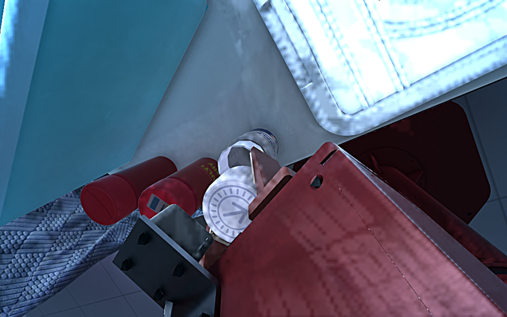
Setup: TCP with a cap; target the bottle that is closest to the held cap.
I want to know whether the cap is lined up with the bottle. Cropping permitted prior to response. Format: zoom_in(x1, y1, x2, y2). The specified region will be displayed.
zoom_in(210, 100, 360, 250)
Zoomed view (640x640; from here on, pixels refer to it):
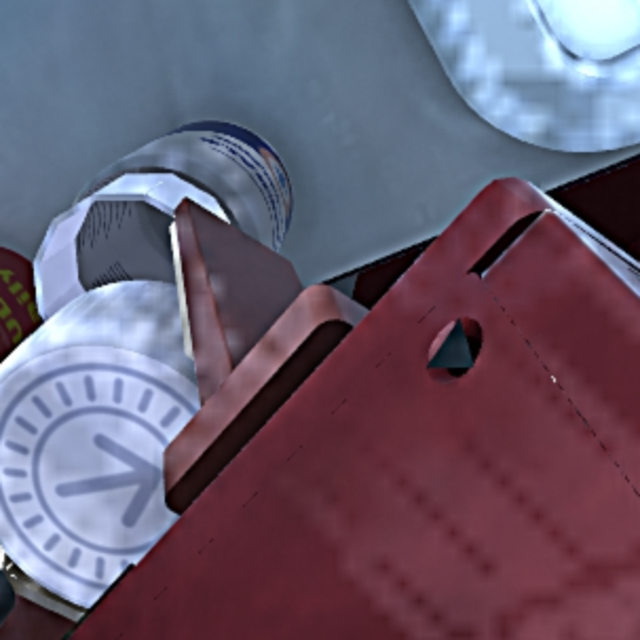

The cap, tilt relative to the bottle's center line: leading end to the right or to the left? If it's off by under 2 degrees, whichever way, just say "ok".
ok

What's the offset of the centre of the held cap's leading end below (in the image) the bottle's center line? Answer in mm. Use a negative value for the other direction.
11

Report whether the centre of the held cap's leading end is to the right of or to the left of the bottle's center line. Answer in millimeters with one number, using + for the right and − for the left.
14

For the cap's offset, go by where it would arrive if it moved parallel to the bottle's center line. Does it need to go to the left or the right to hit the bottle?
left

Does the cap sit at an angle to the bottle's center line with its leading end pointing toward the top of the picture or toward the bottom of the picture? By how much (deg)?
Down, 1 degree
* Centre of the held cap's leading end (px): x=153, y=412
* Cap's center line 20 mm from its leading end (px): x=116, y=469
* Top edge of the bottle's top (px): x=124, y=191
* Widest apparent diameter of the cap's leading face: 278 px
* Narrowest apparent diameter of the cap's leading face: 244 px
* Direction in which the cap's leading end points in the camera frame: [0.24, -0.25, 0.94]
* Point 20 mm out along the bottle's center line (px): x=93, y=324
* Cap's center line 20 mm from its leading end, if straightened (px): x=116, y=472
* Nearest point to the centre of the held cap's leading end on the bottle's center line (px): x=72, y=346
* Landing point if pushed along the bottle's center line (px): x=195, y=344
